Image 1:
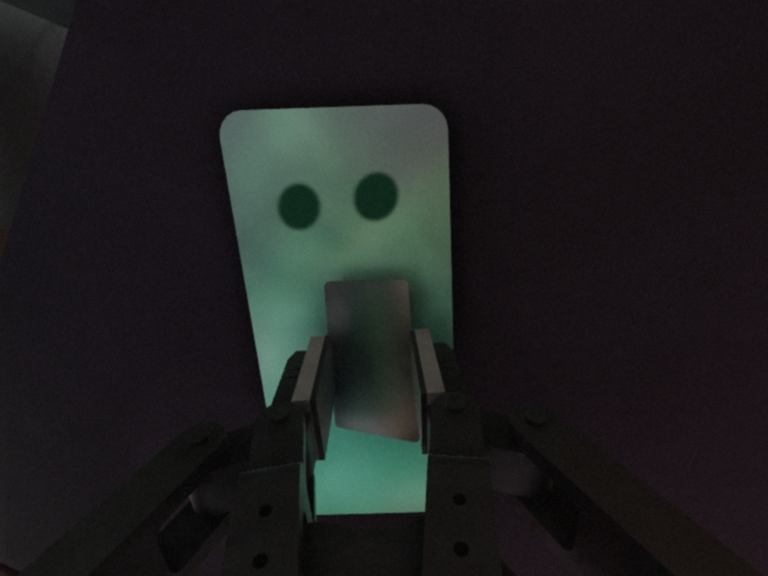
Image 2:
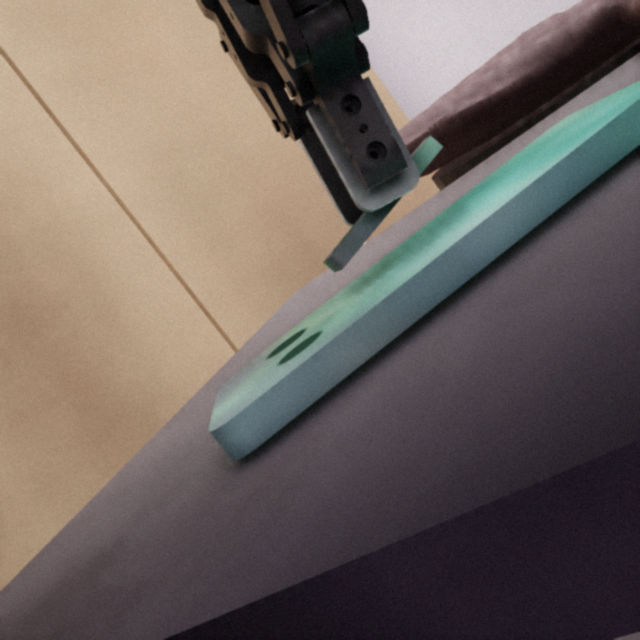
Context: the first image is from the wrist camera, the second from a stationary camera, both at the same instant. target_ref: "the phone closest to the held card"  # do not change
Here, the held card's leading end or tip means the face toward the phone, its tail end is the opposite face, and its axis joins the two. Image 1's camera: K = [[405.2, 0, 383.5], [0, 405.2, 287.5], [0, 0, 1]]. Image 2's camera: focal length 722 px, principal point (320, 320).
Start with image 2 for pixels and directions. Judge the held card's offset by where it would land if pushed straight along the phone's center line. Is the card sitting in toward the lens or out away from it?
out
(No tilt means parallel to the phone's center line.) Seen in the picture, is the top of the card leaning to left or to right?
left
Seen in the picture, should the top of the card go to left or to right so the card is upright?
right
